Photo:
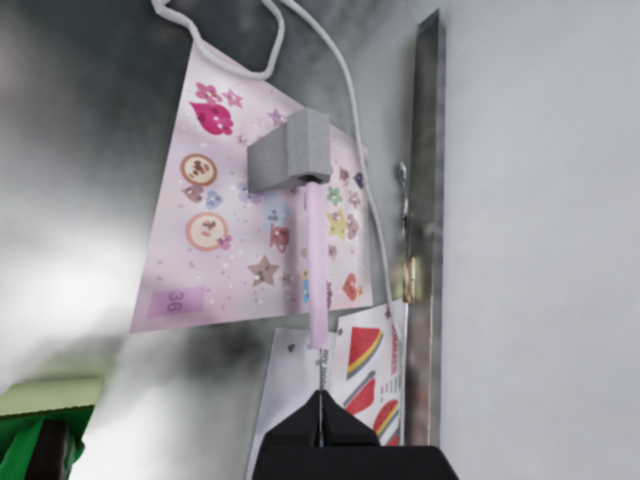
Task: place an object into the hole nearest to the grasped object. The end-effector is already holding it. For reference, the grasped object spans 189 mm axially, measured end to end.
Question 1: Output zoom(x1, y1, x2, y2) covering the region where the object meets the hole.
zoom(250, 130, 370, 250)
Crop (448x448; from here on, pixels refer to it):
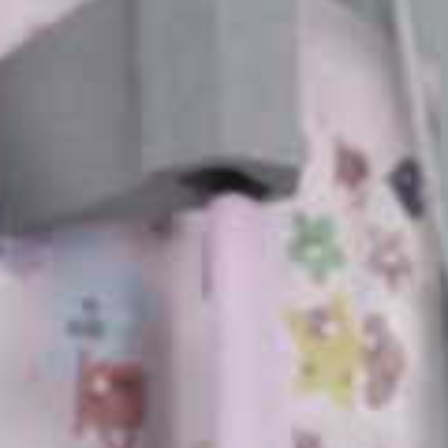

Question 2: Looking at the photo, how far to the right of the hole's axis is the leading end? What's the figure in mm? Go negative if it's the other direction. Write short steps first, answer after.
Leading end at (240, 199), hole at (225, 185)
Gap along the axis ≈ 1.7 mm
Pushed straight in, it lands at (240, 190)
Its miss has a component of 14.7 px to the right
Scale that way ≈ 5.55 px/mm
Offset = 14.7 / 5.55 = 2.6 mm
=> +2.6

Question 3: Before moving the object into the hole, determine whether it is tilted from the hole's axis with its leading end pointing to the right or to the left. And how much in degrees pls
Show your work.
Leading end at (240, 199)
30 mm back along its center line: (244, 363)
If it were straight, that would be at (246, 363)
The difference has a component of 2.2 px to the left
At about 5.53 px/mm, that's 2.2 / 5.53 = 0.4 mm
Its back end leans asin(0.4 / 30) = 1° that way, so its leading end points to the right
=> 1° right
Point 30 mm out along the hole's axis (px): (231, 353)
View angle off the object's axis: 72°
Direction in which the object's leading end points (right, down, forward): [-0.03, -1.00, 0.03]
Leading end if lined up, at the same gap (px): (225, 195)
